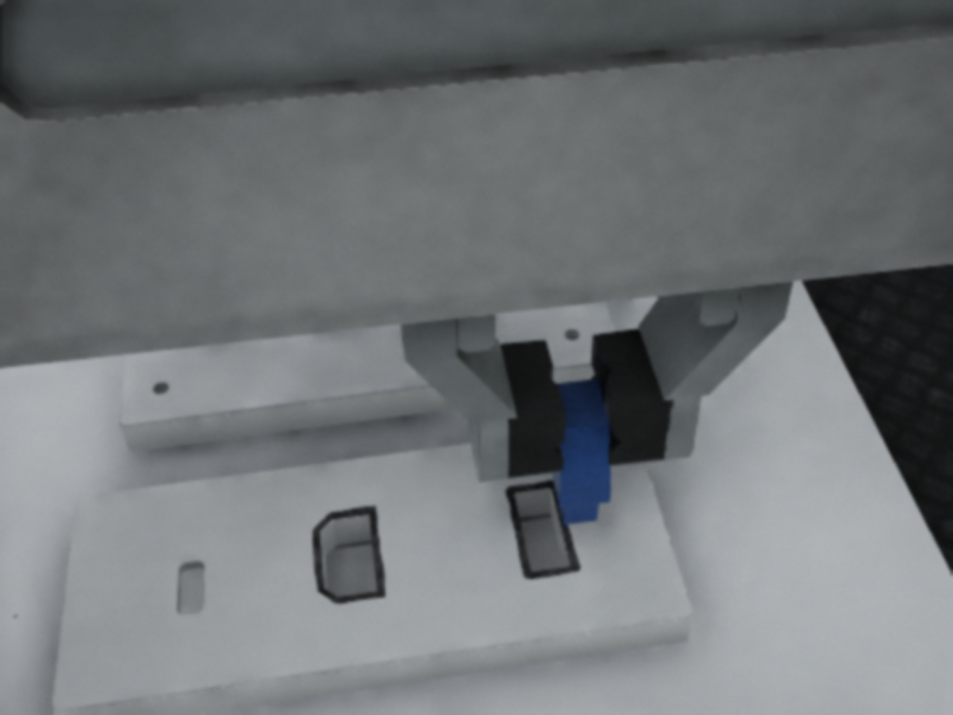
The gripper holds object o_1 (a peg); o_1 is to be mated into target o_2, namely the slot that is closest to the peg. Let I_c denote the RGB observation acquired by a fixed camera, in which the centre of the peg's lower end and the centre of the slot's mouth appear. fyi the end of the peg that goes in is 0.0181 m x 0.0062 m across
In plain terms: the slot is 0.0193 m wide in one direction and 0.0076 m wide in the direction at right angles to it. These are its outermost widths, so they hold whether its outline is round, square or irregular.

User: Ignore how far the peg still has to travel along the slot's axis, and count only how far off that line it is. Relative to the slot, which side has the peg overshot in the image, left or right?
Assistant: Right

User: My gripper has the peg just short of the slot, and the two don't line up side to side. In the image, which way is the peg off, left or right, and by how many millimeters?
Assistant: Right, 5.4 mm

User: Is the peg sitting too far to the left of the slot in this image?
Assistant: No

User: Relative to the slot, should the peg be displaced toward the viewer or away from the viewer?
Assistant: Toward the viewer

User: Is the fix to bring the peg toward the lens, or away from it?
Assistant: Toward the lens, 4.4 mm.

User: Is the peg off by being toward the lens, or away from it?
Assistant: Away from the lens, 4.4 mm.

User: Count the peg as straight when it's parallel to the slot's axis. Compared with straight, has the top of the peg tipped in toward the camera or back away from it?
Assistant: It has tipped 8 degrees in toward the camera.

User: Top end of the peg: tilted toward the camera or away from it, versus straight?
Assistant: Toward

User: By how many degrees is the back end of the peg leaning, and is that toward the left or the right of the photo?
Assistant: 2°, toward the right.

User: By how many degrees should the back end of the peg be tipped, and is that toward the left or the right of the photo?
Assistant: 2°, toward the left.

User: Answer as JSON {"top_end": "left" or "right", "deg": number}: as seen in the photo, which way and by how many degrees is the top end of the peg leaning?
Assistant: {"top_end": "right", "deg": 2}
